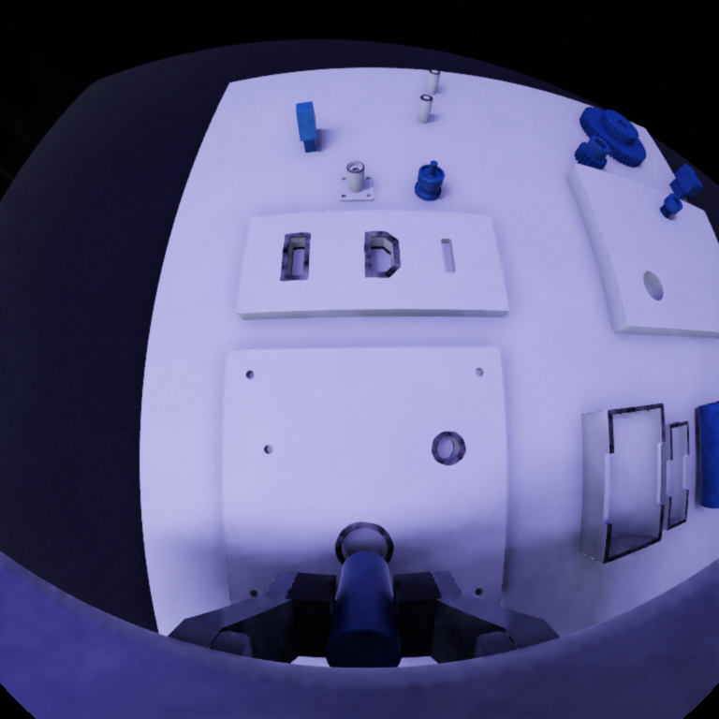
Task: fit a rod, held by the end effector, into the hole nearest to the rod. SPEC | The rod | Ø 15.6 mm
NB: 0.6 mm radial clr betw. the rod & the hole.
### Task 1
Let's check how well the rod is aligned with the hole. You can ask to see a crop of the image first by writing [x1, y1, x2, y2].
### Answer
[280, 520, 450, 690]
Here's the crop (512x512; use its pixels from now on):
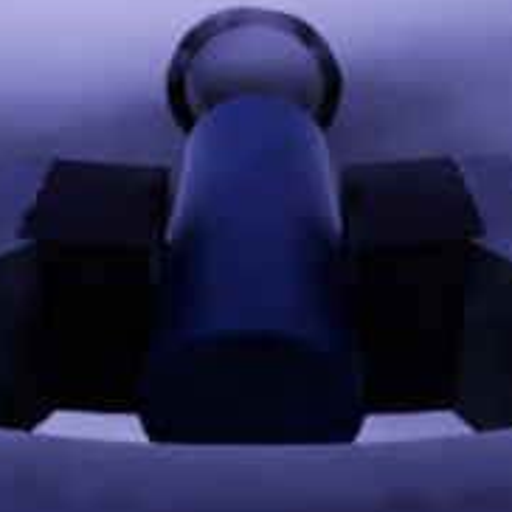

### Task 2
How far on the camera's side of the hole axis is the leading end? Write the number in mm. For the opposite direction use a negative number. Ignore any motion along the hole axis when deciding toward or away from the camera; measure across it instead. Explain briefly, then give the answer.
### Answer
Leading end at [256, 154], hole at [254, 88]
Gap along the axis ≈ 13.4 mm
Pushed straight in, it lands at [256, 113]
Its miss has a component of 24.7 px further from the camera
Scale that way ≈ 7.14 px/mm
Offset = 24.7 / 7.14 = 3.5 mm
Final answer: -3.5

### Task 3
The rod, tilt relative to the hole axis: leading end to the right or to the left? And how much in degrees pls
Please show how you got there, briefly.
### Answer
Leading end at [256, 154]
30 mm back along its center line: [254, 287]
If it were straight, that would be at [256, 283]
The difference has a component of 2.2 px to the left
At about 11.9 px/mm, that's 2.2 / 11.9 = 0.2 mm
Its tail end leans asin(0.2 / 30) = 0° that way
Final answer: 0 deg
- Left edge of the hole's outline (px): [184, 87]
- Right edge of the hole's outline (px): [323, 88]
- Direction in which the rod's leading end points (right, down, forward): [0.02, 0.21, 0.98]
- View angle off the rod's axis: 24 deg
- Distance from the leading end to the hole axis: 3.5 mm
